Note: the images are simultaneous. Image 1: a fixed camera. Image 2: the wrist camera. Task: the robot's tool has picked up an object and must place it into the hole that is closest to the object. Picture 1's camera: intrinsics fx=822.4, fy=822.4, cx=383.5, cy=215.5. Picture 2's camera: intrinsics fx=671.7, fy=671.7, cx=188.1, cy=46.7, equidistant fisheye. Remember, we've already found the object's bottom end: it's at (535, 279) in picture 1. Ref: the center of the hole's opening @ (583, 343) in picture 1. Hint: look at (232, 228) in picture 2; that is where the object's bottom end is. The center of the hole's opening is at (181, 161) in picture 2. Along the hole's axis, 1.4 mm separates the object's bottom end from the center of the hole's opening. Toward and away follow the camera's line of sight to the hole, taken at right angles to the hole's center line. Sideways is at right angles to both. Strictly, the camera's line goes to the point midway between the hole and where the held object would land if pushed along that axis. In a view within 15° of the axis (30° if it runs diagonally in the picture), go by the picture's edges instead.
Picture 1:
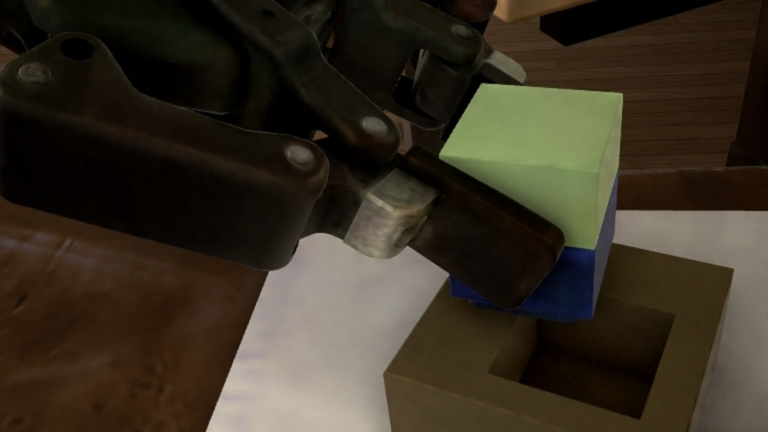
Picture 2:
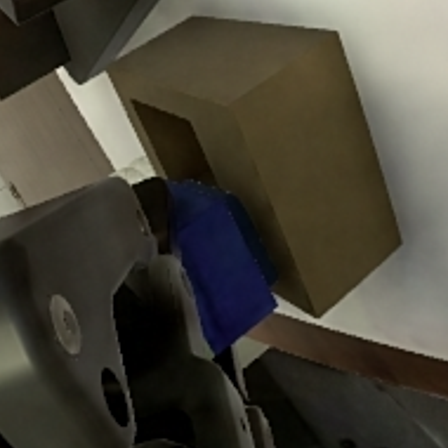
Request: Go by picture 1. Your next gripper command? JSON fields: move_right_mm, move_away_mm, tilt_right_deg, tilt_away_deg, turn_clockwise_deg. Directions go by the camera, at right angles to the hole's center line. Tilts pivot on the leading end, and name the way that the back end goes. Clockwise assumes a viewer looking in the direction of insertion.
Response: {"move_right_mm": 11.3, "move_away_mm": -18.9, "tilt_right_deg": 1, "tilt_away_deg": 0, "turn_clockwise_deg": 7}
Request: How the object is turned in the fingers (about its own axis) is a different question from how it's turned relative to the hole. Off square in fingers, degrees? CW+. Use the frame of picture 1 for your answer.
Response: -6°
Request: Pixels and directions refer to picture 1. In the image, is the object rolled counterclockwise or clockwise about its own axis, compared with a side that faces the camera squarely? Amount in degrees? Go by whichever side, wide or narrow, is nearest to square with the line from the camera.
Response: 13° clockwise
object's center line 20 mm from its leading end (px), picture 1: (534, 211)
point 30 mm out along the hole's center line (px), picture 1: (589, 235)
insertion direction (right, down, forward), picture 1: [0.10, 0.80, 0.59]
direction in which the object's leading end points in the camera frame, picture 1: [0.11, 0.81, 0.58]
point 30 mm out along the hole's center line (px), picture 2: (84, 225)
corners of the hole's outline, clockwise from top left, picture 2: (129, 97), (189, 120), (238, 229), (174, 193)
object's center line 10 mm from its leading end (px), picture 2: (200, 252)
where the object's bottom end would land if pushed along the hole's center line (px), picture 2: (236, 225)
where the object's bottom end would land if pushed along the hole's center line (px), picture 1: (535, 283)
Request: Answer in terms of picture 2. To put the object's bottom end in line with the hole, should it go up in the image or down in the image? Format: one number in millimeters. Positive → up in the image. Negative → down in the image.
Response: 21
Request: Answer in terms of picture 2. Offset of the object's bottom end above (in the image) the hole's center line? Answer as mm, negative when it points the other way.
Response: -21
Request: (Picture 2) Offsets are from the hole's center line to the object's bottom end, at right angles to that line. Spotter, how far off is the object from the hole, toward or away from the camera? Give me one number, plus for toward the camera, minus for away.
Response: +6 mm
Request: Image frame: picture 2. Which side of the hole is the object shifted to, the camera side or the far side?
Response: The camera side, 6 mm.
